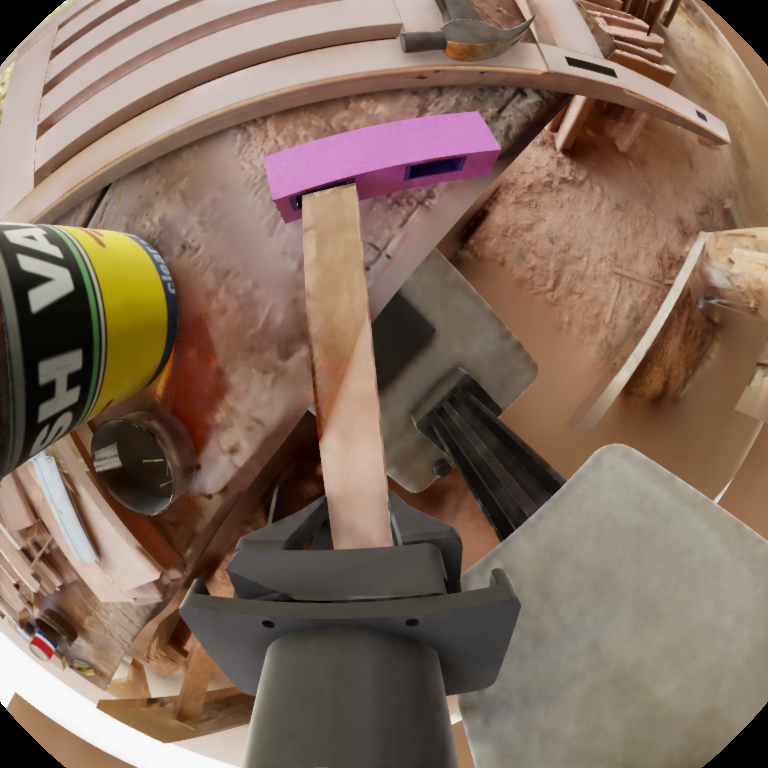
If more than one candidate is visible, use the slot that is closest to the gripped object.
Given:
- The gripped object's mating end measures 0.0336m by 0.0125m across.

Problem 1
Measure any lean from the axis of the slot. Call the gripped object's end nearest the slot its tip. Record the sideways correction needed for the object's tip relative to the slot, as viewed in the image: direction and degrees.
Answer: Left, 11°
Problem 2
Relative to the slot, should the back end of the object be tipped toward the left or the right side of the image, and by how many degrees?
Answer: Toward the right side, 11 degrees
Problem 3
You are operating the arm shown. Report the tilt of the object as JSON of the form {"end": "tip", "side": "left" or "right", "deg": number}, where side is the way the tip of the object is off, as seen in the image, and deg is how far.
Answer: {"end": "tip", "side": "right", "deg": 11}
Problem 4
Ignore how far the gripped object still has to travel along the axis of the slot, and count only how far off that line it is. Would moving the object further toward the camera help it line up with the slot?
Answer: No
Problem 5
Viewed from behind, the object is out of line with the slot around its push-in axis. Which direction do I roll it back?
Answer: Clockwise
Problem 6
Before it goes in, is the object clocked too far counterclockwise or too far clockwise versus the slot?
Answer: counterclockwise
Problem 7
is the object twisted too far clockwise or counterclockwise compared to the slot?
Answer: counterclockwise
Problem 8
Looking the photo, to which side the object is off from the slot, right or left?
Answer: Right
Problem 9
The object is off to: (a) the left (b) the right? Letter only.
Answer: b
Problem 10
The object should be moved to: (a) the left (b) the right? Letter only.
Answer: a
